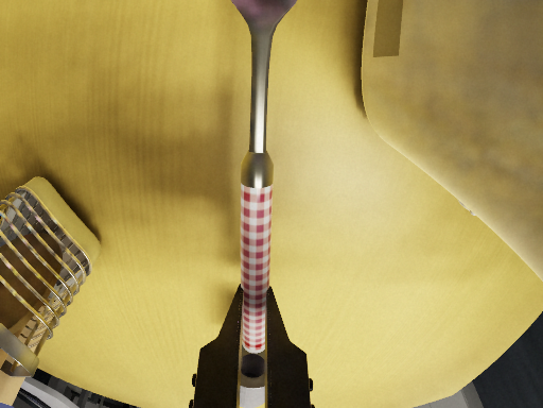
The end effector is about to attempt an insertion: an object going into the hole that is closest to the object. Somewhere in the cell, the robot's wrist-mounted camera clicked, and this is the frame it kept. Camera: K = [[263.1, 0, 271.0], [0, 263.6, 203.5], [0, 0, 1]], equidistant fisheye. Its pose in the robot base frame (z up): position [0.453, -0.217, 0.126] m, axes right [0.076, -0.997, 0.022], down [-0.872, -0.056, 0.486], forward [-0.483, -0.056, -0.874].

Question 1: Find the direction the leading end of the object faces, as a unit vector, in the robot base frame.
[-1.00, -0.03, 0.00]

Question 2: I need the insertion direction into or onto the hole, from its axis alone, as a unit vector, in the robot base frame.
[-1.00, 0.05, 0.00]

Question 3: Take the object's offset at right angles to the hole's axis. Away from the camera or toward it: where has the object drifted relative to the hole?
Away from it

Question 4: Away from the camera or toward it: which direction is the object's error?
Away from the camera.

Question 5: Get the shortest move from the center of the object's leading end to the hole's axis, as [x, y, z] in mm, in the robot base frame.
[0.0, -0.3, 3.0]

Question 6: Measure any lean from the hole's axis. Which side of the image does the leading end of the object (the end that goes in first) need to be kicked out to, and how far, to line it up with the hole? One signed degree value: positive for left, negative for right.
4°
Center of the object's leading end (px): [254, 344]
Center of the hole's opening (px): [252, 365]
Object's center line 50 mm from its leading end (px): [255, 284]
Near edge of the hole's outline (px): [250, 377]
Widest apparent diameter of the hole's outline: 28 px
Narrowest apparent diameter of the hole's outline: 24 px
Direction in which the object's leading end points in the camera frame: [-0.05, 0.87, 0.49]
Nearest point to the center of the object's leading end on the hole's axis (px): [255, 348]
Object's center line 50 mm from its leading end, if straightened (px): [264, 284]
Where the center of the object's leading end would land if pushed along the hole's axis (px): [252, 361]
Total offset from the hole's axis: 3.0 mm
